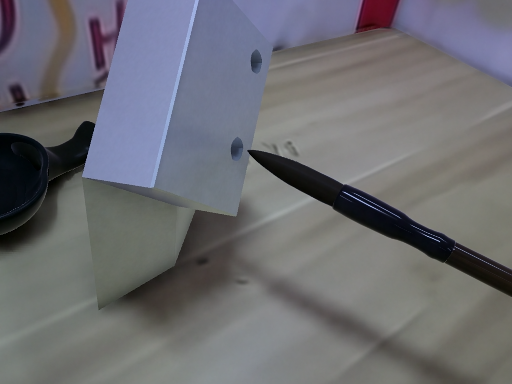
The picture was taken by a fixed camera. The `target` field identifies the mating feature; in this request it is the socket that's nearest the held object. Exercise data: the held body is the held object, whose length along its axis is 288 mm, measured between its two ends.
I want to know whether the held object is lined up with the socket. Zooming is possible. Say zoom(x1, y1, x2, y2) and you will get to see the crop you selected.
zoom(200, 100, 320, 220)
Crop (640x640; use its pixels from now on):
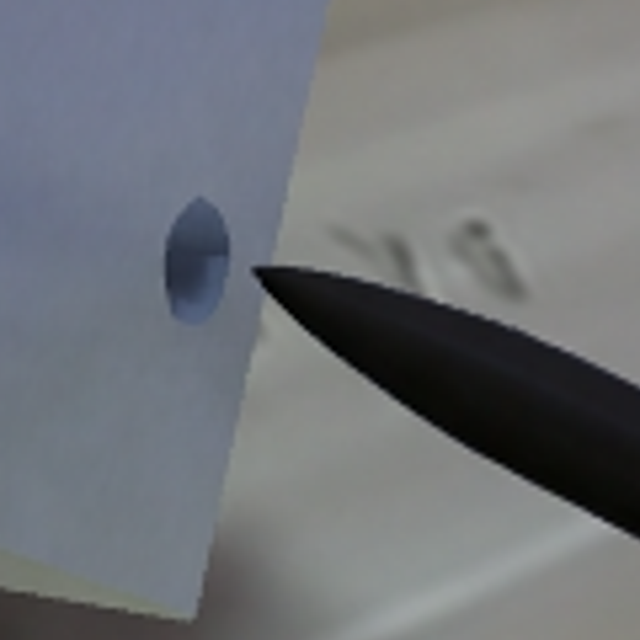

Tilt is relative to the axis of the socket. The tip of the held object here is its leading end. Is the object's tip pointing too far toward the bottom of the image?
No

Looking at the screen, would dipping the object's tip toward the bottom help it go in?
Yes

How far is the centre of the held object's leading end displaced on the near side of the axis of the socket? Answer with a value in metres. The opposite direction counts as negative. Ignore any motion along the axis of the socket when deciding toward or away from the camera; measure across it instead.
0.000

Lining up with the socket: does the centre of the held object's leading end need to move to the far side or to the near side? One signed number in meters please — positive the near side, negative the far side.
0.000

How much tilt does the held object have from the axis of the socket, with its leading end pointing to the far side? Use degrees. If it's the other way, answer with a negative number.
-12

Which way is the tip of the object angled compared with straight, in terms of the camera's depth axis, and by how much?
Toward the camera, 12°

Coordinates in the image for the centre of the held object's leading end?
(254, 268)

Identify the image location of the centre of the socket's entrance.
(197, 262)

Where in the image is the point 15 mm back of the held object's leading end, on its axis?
(454, 369)

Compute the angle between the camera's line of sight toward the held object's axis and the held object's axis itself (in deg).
74

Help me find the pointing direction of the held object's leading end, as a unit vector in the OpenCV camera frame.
[-0.86, -0.45, 0.23]

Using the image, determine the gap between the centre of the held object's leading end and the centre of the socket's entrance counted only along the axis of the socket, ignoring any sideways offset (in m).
0.005

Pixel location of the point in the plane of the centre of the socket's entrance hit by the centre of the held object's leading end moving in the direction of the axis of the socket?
(193, 262)
